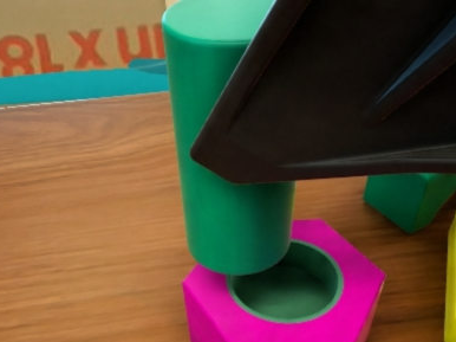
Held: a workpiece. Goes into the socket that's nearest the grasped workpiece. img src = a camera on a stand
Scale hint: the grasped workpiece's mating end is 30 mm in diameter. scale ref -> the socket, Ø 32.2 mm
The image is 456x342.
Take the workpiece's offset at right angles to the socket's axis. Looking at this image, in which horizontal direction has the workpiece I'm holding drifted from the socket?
To the left.

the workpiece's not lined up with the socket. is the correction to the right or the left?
to the right

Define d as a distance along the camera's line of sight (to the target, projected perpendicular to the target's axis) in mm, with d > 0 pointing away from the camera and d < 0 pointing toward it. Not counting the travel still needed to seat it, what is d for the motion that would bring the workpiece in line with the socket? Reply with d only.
-3.0

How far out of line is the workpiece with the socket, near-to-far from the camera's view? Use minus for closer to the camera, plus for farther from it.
+3.0 mm
